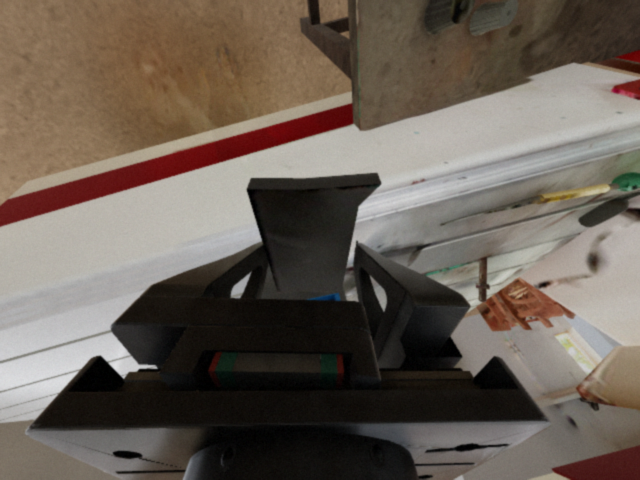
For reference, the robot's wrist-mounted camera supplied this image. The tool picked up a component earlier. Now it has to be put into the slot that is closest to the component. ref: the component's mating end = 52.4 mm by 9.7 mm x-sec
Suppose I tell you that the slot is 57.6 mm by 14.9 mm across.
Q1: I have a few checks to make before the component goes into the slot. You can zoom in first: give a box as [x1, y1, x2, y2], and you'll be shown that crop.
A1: [210, 150, 440, 380]
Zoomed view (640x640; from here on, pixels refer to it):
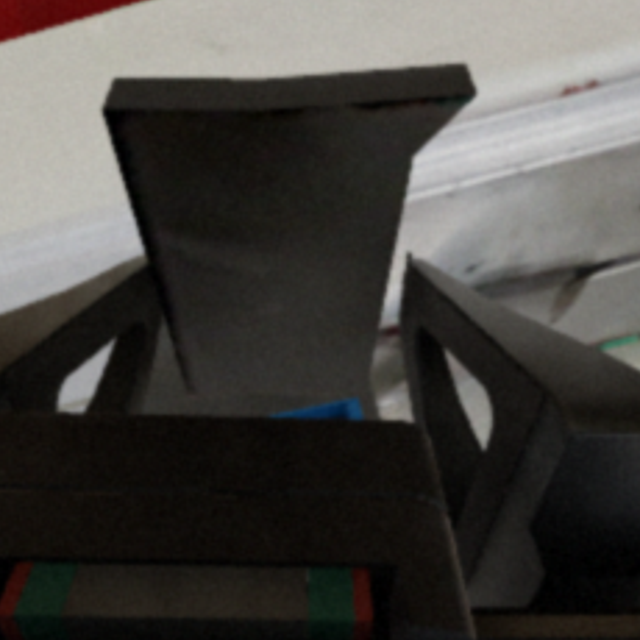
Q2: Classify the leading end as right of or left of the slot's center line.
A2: right
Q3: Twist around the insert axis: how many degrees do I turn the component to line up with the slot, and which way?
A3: 11°, counterclockwise
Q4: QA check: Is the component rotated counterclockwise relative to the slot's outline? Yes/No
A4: No
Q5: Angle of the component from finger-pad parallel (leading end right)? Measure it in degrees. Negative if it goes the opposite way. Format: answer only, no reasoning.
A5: +5
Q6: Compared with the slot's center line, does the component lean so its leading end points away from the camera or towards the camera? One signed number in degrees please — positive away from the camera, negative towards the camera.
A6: -4
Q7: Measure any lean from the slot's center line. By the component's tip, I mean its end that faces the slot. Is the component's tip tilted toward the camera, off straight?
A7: Yes.
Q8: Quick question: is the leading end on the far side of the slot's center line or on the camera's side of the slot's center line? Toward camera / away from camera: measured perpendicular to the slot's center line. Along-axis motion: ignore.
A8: camera's side
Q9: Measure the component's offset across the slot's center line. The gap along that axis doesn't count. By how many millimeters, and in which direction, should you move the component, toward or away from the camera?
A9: 8.0 mm away from the camera
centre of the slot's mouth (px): (281, 434)
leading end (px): (277, 381)
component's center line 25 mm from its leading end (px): (270, 334)
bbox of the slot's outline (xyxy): [207, 402, 356, 469]
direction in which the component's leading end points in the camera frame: [0.03, 0.67, 0.74]
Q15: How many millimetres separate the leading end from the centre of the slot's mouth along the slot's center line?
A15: Can't tell exactly from this far: roughly 47 to 72 mm. A closer look would help.
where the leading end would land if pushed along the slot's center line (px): (289, 453)
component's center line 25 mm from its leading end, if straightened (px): (270, 340)
